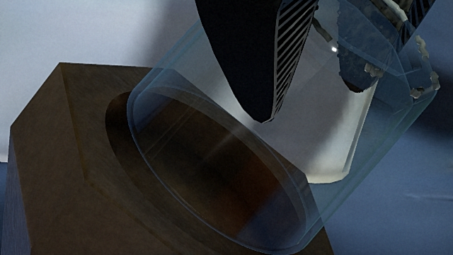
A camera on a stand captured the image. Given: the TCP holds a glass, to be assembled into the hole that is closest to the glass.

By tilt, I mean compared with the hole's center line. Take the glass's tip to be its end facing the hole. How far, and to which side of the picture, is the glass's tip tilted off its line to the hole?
2° to the left
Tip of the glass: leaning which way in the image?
Left
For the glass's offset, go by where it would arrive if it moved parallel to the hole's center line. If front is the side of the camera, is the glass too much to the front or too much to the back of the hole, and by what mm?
Too much to the front, 5.0 mm.
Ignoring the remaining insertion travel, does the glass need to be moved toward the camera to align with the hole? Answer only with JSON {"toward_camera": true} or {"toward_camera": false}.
{"toward_camera": false}
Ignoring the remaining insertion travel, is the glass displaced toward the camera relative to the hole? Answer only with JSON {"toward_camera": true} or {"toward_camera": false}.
{"toward_camera": true}
